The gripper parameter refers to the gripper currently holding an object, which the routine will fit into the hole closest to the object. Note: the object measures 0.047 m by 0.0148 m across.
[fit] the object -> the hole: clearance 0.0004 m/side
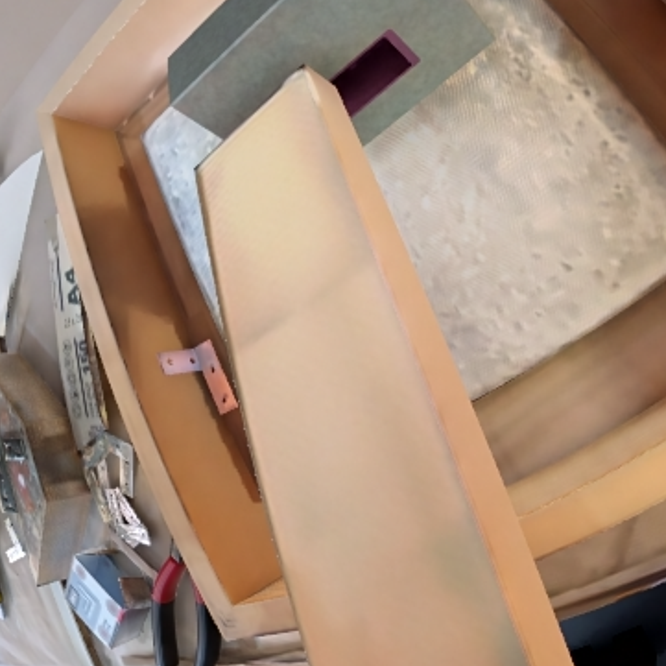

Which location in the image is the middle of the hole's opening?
(340,99)
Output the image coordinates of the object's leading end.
(262,128)
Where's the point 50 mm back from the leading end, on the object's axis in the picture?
(305,269)
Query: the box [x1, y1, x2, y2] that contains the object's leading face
[192, 62, 336, 184]
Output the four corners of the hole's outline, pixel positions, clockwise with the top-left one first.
(270,134), (384,36), (412,64), (302,156)
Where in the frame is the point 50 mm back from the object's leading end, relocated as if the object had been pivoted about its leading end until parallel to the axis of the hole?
(298,265)
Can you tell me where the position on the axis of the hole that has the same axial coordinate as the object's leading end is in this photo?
(350,119)
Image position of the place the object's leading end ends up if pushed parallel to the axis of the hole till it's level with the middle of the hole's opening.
(256,107)
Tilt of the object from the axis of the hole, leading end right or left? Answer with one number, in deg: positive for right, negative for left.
-1
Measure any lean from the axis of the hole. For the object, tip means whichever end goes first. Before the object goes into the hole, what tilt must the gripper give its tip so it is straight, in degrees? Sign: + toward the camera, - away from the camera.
-3°
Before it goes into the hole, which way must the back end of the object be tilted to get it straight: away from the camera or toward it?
The back end must be tilted 3° toward the camera.
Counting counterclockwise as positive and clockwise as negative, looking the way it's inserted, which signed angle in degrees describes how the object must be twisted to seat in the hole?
-2°
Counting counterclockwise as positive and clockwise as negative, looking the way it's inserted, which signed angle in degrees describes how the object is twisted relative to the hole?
2°
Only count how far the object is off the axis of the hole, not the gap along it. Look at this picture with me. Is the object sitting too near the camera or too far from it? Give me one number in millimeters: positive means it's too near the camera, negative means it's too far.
+8.4 mm
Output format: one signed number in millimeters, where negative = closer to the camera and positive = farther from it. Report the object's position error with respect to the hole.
-8.4
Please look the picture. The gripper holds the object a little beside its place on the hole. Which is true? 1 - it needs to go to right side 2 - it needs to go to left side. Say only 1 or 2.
1
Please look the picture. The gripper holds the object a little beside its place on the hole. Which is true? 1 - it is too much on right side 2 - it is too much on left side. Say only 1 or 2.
2
